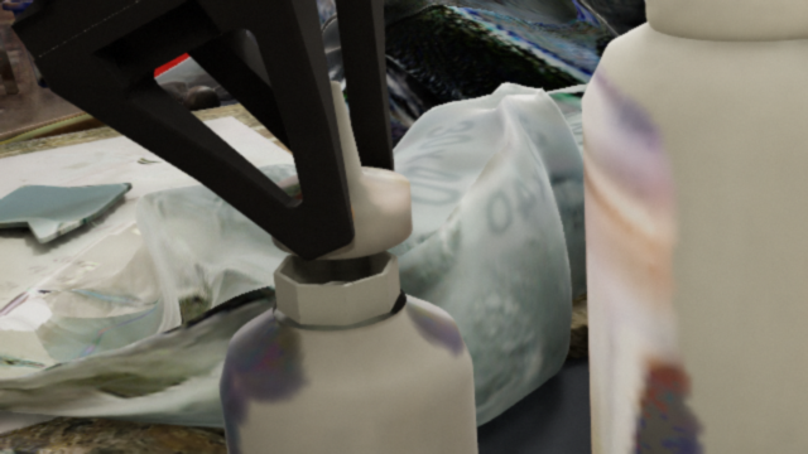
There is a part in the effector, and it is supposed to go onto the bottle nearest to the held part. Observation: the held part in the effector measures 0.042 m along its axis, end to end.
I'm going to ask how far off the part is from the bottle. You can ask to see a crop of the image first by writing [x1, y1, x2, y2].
[150, 0, 490, 340]
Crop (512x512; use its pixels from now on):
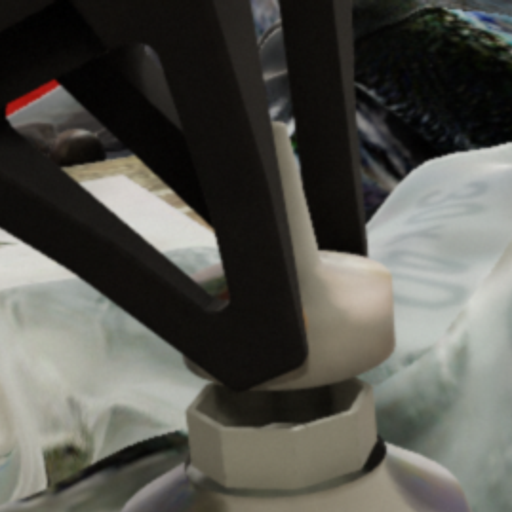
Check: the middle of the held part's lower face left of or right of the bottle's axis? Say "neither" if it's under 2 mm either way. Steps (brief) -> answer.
Leading end at [289, 352], bottle at [279, 397]
Gap along the axis ≈ 2.8 mm
Pushed straight on, it lands at [291, 368]
Its miss has a component of 14.9 px right
Scale that way ≈ 5.84 px/mm
Offset = 14.9 / 5.84 = 2.6 mm
Final answer: Right
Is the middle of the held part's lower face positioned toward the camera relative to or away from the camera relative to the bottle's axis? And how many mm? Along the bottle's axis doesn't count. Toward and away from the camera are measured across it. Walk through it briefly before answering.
Leading end at [289, 352], bottle at [279, 397]
Gap along the axis ≈ 2.8 mm
Pushed straight on, it lands at [291, 368]
Its miss has a component of 27.6 px away from the camera
Scale that way ≈ 2.04 px/mm
Offset = 27.6 / 2.04 = 13.5 mm
Final answer: Away, 13.5 mm
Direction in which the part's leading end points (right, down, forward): [0.05, 0.93, 0.35]
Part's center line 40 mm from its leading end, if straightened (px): [267, 129]
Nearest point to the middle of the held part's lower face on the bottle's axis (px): [277, 381]
